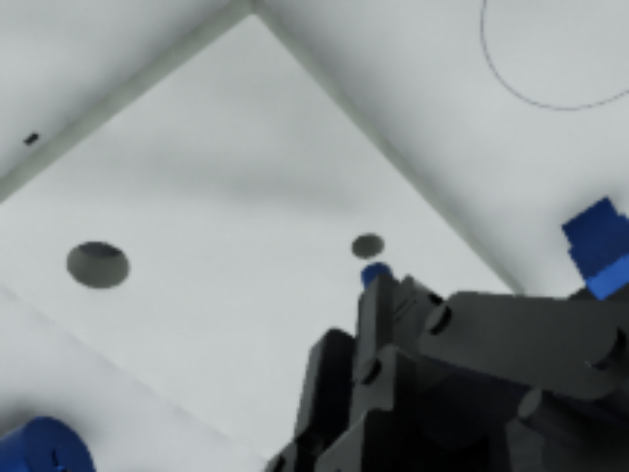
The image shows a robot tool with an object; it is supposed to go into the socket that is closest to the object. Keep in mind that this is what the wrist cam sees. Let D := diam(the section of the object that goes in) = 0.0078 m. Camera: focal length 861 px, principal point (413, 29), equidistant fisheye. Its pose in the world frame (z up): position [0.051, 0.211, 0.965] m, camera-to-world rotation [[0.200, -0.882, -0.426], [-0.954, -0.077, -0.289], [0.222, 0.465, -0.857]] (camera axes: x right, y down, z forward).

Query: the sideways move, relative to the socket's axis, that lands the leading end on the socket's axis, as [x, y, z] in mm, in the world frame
[-9.4, -3.5, 0.0]
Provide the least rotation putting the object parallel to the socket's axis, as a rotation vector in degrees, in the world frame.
[0, 1, 0]
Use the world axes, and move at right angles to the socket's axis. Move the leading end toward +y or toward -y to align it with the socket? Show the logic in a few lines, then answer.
Move to the right ≈ -0.1 mm, along [0.36, -0.93, 0.00]
Move away from the viewer ≈ 10.0 mm, along [-0.93, -0.36, 0.00]
y: -0.1 × -0.93 + 10.0 × -0.36 = -3.5 mm
Answer: -y
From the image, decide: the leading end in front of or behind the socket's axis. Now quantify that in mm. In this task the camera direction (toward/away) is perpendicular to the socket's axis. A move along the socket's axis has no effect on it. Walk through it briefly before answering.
Leading end at (375, 272), socket at (368, 246)
Gap along the axis ≈ 20.0 mm
Pushed straight in, it lands at (361, 220)
Its miss has a component of 27.7 px toward the viewer
Scale that way ≈ 2.78 px/mm
Offset = 27.7 / 2.78 = 10.0 mm
Answer: in front, 10.0 mm
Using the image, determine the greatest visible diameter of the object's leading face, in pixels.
32 px
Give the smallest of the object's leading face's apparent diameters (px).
22 px
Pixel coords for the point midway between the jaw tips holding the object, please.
(382, 349)
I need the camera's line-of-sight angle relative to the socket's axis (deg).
44 deg
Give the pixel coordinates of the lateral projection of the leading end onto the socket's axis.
(382, 299)
